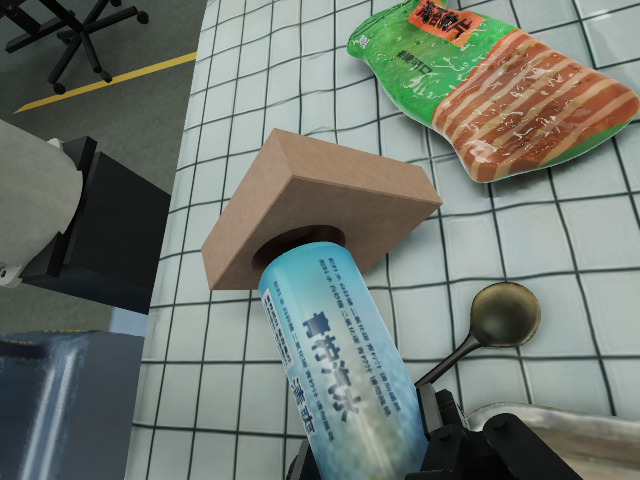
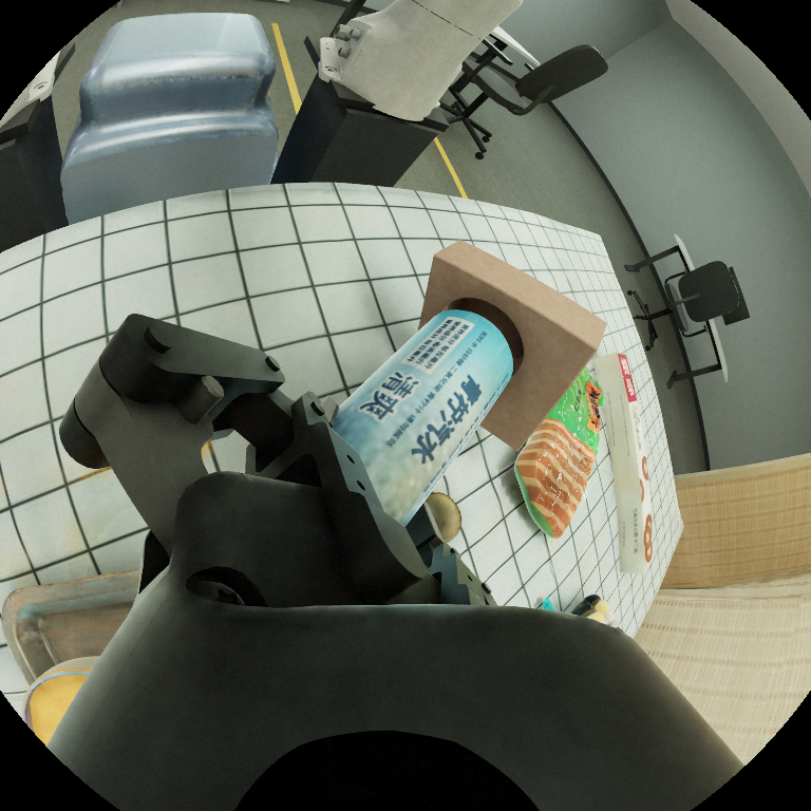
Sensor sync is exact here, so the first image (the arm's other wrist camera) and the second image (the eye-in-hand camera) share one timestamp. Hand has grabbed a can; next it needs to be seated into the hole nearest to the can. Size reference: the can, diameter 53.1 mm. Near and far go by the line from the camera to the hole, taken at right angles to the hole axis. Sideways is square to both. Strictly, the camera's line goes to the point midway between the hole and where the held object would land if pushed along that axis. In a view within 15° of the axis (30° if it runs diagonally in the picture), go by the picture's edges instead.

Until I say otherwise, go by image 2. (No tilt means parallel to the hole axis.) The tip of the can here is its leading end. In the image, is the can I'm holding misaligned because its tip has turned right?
No
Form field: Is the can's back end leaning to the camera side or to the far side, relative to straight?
The back end leans 2° to the far side.
